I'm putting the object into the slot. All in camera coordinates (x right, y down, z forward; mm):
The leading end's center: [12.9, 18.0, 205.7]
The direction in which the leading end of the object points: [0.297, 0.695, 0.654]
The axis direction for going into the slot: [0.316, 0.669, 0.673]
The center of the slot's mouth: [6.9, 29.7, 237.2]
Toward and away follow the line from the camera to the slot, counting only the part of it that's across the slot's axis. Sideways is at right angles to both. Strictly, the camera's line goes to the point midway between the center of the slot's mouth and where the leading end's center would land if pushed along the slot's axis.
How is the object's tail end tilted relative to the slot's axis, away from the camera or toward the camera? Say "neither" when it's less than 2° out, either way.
neither
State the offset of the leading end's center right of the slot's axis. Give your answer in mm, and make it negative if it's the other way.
10.3
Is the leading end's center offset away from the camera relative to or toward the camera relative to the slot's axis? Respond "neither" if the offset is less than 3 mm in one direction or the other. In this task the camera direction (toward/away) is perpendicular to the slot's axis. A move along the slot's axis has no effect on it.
Toward
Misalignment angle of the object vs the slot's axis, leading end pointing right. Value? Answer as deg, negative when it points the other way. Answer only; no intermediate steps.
-1.6
